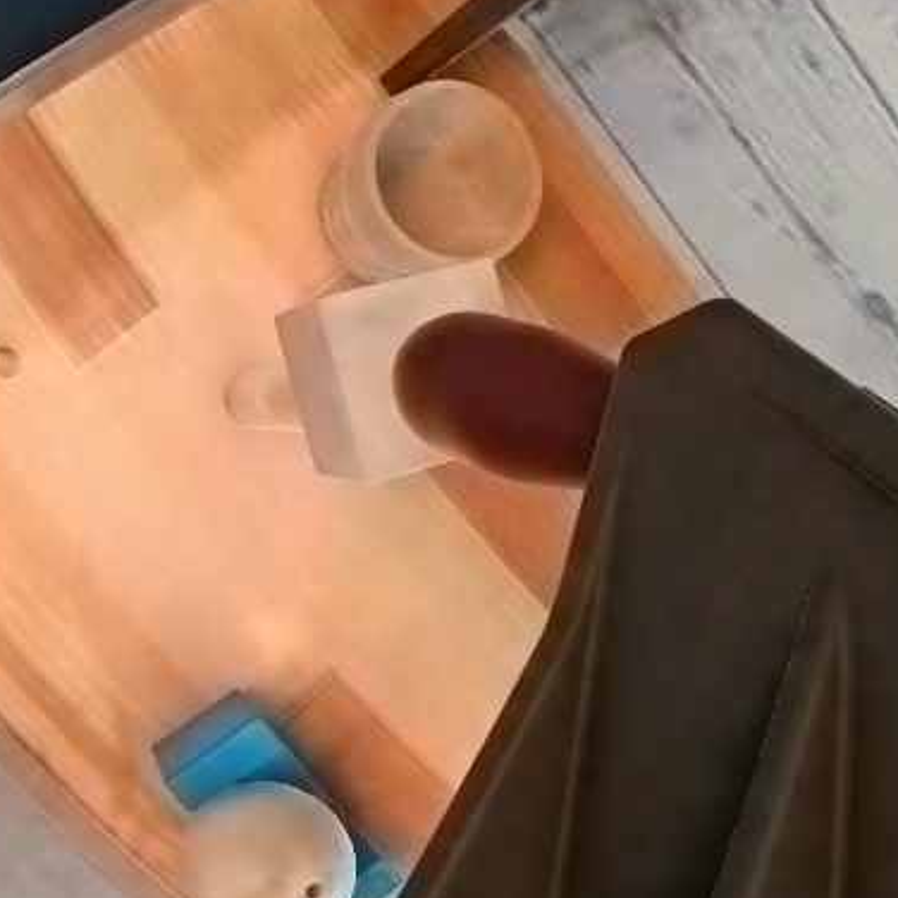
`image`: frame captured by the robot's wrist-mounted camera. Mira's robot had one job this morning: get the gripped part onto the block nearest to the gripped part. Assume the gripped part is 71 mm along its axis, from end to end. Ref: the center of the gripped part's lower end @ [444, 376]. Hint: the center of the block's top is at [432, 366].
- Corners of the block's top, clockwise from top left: [315, 296], [493, 253], [543, 429], [369, 486]
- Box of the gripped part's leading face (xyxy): [386, 314, 499, 436]
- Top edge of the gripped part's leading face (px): [441, 314]
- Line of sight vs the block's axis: 20.9°
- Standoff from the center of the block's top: 15.4 mm
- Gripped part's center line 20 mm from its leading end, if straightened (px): [508, 369]
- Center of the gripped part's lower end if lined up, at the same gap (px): [474, 361]
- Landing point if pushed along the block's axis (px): [405, 380]
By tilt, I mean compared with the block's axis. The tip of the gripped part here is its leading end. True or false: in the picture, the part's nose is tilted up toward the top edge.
True
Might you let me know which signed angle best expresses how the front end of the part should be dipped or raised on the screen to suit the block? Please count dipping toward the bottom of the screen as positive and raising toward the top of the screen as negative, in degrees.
+11.6°
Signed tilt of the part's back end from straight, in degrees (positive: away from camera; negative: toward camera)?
+3.6°
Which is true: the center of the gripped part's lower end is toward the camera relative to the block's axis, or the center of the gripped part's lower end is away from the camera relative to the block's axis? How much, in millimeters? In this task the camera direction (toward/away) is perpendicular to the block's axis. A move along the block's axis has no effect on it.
4.4 mm toward
